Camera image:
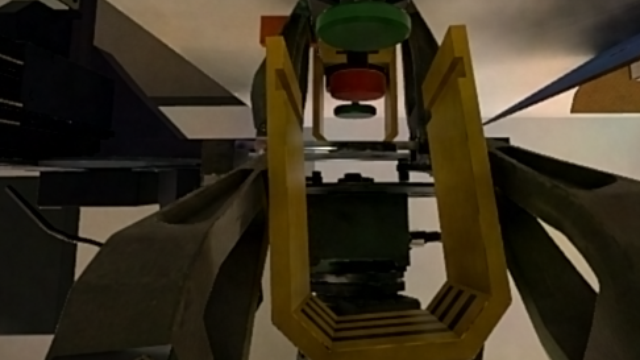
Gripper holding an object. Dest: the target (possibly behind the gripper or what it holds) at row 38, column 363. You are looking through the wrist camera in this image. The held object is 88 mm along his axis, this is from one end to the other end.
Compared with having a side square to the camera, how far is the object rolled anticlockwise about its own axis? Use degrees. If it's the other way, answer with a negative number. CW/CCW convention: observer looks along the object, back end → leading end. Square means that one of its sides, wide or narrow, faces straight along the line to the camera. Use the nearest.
-4
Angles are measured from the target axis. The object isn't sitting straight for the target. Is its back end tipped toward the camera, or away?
Toward
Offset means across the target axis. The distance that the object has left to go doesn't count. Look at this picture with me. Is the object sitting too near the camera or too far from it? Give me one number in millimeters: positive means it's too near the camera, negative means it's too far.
-4 mm
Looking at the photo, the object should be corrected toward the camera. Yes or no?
Yes
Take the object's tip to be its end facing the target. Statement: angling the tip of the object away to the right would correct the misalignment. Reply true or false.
true
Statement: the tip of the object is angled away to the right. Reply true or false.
false
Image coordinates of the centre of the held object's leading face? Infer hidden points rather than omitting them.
[363, 65]
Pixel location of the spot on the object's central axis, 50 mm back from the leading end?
[376, 211]
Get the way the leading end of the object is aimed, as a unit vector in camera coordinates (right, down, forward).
[-0.08, -0.96, 0.28]
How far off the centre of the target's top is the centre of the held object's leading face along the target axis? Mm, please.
8 mm
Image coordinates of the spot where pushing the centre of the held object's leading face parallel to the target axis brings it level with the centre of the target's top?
[363, 41]
